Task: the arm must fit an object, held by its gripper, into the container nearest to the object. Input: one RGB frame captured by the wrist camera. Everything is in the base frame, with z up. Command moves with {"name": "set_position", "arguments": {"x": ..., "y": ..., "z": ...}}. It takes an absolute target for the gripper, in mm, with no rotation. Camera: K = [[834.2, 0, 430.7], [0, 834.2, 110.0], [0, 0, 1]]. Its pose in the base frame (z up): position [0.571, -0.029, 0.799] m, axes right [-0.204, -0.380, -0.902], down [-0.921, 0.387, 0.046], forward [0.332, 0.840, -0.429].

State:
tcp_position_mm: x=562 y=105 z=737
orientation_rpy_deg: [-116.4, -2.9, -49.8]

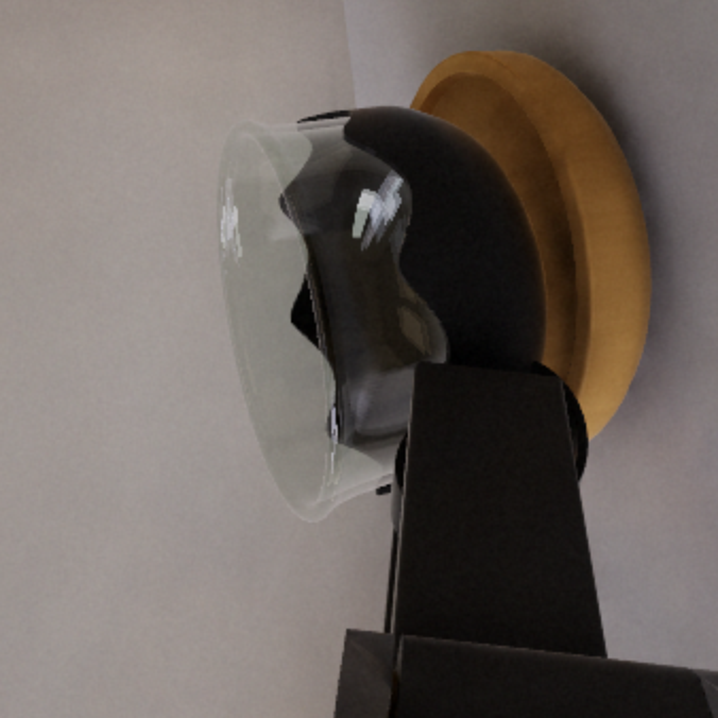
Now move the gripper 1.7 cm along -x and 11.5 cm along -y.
{"name": "set_position", "arguments": {"x": 545, "y": -10, "z": 737}}

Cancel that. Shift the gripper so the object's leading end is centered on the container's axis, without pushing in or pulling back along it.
{"name": "set_position", "arguments": {"x": 567, "y": 114, "z": 737}}
